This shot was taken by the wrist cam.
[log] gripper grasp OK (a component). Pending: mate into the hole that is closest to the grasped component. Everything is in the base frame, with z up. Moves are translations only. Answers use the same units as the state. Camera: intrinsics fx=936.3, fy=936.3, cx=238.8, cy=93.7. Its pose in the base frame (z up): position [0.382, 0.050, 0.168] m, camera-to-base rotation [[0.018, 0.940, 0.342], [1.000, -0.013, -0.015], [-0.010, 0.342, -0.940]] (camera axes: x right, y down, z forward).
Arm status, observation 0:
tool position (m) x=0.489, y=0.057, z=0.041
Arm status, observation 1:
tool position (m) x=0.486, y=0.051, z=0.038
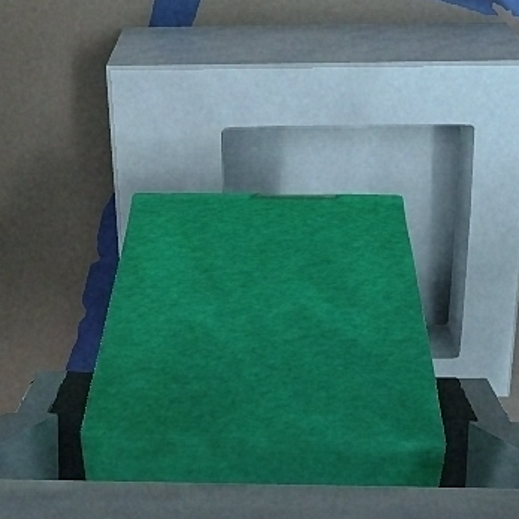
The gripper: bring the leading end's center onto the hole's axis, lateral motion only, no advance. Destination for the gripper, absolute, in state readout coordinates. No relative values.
x=0.489, y=0.068, z=0.038

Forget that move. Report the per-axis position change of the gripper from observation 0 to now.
x=-0.003, y=-0.006, z=-0.003
